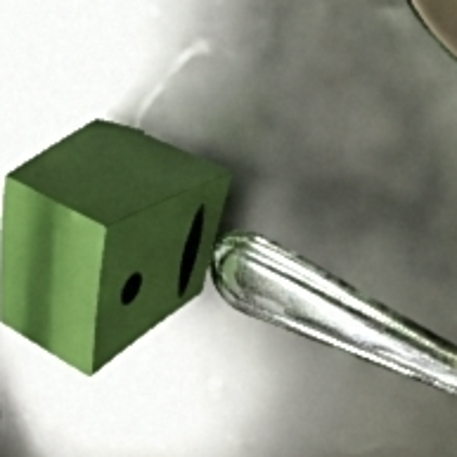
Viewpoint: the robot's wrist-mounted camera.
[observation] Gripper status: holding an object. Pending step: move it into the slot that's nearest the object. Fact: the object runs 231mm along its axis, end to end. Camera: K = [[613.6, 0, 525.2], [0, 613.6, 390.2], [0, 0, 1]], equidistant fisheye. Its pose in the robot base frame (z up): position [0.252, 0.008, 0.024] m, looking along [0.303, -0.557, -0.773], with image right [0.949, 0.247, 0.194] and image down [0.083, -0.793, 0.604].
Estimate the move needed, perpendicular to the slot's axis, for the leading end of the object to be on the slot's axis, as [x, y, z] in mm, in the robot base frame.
[-0.6, -1.7, 0.8]

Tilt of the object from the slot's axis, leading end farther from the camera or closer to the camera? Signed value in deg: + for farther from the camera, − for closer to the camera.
0

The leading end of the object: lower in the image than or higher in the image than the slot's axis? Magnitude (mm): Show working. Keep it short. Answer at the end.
Leading end at (212, 254), slot at (190, 252)
Gap along the axis ≈ 6.0 mm
Pushed straight in, it lands at (193, 245)
Its miss has a component of 7.7 px up in the image
Scale that way ≈ 3.92 px/mm
Offset = 7.7 / 3.92 = 2.0 mm
Answer: higher, 2.0 mm

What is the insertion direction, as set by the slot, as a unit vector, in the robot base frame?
[-0.93, 0.20, -0.31]

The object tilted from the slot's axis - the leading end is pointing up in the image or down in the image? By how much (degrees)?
0°
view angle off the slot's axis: 65°
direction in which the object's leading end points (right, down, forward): [-0.89, -0.43, -0.15]
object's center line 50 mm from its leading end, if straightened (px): (382, 337)
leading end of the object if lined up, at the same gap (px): (208, 261)
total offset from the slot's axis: 2.0 mm
